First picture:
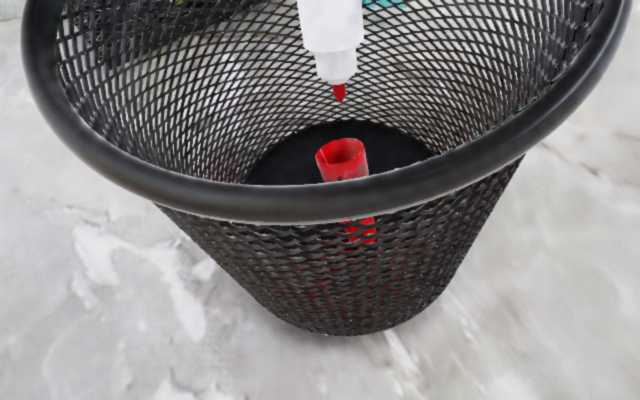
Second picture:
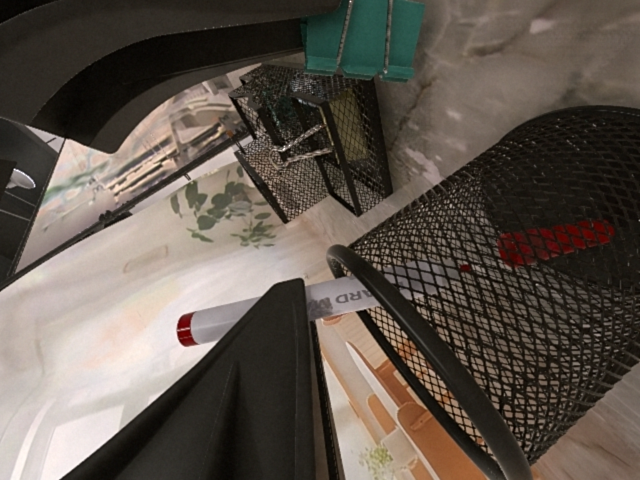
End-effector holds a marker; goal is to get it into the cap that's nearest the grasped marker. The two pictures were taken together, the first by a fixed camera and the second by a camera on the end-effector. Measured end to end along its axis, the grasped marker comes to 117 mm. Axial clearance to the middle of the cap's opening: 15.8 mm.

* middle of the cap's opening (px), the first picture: x=339, y=151
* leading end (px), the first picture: x=340, y=102
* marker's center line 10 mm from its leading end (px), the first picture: x=336, y=63
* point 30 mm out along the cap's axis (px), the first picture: x=310, y=45
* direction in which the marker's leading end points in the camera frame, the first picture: [0.14, 0.77, 0.62]
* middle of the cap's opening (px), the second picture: x=507, y=251
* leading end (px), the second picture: x=472, y=266
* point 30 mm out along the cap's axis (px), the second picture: x=430, y=268
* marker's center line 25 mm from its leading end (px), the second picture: x=409, y=280
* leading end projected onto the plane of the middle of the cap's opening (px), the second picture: x=515, y=257
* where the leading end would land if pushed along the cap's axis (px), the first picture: x=353, y=154
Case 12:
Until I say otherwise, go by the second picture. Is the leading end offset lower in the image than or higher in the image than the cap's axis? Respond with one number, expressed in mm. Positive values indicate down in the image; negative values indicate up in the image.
2.8
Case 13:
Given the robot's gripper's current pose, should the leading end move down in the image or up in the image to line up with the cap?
up
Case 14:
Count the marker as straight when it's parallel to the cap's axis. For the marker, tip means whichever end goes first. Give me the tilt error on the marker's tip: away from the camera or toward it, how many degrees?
Away from the camera, 7°
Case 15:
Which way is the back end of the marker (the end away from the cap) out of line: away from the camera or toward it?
Toward it
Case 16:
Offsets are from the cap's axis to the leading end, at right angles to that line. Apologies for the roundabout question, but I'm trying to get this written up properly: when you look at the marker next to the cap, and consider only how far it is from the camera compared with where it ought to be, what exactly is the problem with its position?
It's too close to the camera
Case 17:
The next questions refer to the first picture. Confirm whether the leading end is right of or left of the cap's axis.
right
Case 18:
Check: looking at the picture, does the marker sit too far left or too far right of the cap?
Too far right
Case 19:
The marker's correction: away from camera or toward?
Away from the camera.
